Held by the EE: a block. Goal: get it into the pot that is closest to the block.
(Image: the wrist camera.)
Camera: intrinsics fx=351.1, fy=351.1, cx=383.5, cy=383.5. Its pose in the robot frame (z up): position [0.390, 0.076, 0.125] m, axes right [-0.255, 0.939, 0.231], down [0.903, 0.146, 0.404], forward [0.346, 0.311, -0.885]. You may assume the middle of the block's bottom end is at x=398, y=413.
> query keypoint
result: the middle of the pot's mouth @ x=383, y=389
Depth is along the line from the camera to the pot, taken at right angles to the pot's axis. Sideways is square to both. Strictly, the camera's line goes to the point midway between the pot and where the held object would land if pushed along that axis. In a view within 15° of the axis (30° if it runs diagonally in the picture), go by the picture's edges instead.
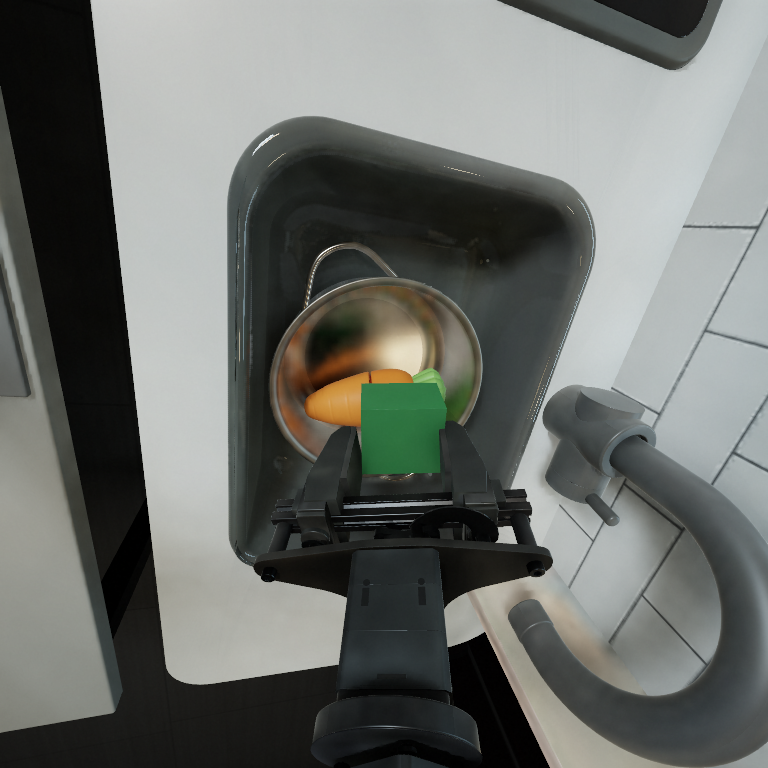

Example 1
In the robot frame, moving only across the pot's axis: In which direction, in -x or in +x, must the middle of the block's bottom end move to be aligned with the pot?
-x

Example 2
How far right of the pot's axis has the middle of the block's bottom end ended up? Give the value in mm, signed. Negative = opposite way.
+1

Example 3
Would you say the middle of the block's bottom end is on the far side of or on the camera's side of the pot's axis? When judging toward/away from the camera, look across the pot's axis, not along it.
far side

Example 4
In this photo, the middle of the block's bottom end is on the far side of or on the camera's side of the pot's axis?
far side

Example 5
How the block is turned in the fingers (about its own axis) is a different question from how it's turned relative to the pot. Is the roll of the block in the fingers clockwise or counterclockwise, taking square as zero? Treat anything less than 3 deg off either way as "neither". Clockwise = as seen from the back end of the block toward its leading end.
clockwise

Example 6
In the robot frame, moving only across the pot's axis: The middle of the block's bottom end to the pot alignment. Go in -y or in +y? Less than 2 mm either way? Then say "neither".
-y

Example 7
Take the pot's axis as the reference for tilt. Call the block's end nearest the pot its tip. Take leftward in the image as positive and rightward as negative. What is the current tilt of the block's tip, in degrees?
-11°

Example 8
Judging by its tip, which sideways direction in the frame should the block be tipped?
Left

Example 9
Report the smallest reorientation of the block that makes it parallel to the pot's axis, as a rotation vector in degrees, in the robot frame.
[-10, -5, 0]

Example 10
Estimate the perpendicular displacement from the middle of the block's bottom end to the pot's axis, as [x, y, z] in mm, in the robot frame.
[-5.8, -6.1, 0.0]
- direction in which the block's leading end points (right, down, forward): [-0.05, -0.45, 0.89]
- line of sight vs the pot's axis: 28 deg
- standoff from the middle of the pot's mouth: 16 mm
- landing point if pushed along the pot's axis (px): x=390, y=400
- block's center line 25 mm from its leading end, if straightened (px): x=412, y=439
